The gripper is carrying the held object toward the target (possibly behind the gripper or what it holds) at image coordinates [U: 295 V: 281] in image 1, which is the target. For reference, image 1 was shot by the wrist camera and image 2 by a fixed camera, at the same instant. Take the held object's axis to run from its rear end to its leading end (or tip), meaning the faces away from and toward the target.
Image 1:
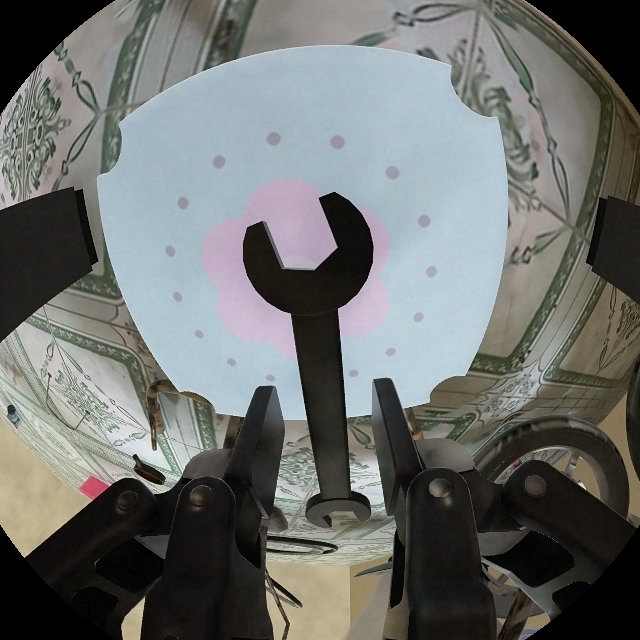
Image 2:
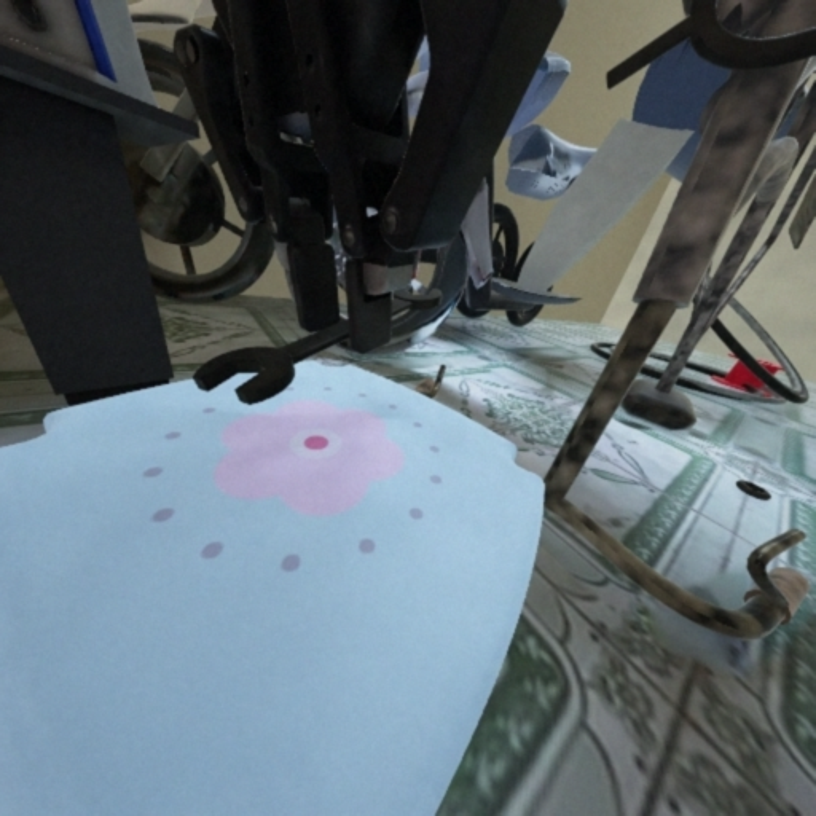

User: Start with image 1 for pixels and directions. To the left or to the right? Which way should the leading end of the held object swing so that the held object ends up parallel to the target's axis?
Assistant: Left
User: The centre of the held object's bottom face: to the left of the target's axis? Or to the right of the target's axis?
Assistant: Right
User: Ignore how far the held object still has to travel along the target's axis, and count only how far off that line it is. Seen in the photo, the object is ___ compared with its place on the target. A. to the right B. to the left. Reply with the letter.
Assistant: A
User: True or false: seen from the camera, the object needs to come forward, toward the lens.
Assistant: True
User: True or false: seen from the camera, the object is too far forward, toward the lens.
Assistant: False
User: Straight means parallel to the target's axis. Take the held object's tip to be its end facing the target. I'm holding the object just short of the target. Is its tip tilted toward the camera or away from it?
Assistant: Away from the camera.
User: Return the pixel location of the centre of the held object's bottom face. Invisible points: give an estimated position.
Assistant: (330, 418)
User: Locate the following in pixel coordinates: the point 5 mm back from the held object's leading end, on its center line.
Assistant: (330, 427)
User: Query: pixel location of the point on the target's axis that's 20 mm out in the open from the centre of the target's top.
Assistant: (290, 303)
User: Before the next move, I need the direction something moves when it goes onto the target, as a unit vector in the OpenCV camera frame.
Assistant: [0.02, -0.53, 0.85]
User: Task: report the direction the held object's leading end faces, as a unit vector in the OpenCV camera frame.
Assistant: [0.03, -0.29, 0.96]
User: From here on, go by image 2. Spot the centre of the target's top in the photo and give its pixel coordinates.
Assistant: (315, 443)
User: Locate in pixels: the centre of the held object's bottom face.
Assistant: (351, 331)
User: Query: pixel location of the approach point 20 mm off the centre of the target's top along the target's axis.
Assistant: (317, 407)
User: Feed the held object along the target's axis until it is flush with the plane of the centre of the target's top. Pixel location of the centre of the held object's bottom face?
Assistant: (344, 414)
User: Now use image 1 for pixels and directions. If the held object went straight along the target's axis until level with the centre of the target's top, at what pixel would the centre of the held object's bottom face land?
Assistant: (329, 335)
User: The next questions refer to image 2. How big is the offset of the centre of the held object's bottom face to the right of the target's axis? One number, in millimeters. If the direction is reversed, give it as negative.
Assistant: 14.0
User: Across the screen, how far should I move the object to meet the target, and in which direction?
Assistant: 14.0 mm to the left
